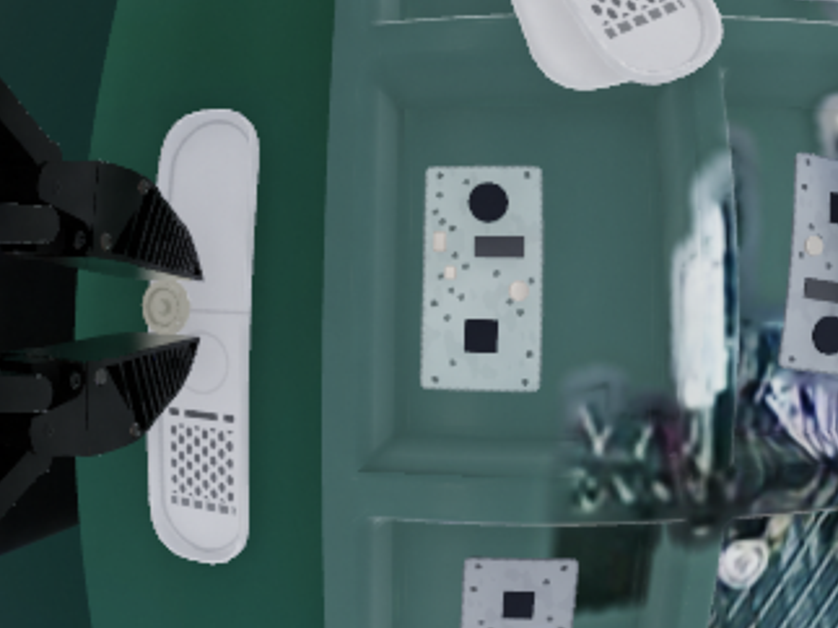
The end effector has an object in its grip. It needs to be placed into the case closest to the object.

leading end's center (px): (166, 307)
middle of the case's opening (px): (193, 338)
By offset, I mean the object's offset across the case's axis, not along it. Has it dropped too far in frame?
No
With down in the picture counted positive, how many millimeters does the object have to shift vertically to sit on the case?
10.0 mm
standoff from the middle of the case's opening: 2.5 mm
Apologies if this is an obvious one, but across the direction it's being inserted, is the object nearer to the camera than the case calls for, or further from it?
further
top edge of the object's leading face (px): (166, 278)
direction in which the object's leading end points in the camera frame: [0.18, 0.07, 0.98]
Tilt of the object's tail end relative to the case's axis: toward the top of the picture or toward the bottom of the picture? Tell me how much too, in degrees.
down, 1.6 degrees
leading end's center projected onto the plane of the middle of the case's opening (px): (170, 307)
